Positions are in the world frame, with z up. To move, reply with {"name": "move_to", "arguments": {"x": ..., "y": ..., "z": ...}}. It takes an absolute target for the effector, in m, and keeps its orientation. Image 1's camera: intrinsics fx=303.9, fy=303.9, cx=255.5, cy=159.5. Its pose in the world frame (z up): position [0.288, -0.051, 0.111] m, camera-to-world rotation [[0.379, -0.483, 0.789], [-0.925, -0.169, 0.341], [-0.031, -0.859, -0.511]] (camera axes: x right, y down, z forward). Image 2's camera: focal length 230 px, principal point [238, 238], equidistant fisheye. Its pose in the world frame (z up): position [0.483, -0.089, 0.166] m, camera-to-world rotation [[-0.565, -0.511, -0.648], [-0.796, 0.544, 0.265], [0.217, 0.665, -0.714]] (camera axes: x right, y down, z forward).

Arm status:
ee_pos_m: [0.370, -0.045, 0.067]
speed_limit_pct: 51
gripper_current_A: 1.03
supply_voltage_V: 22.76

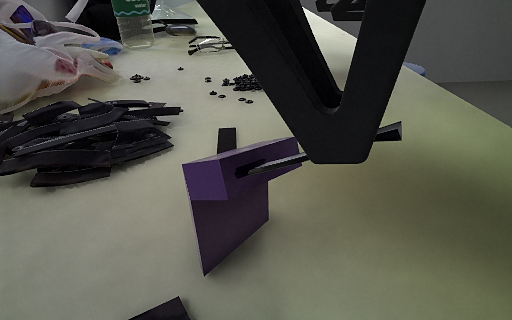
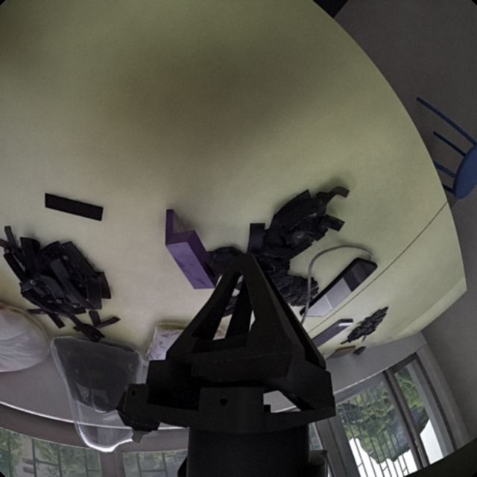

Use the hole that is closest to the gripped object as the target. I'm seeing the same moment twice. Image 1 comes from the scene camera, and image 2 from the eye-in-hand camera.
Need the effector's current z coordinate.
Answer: 0.067
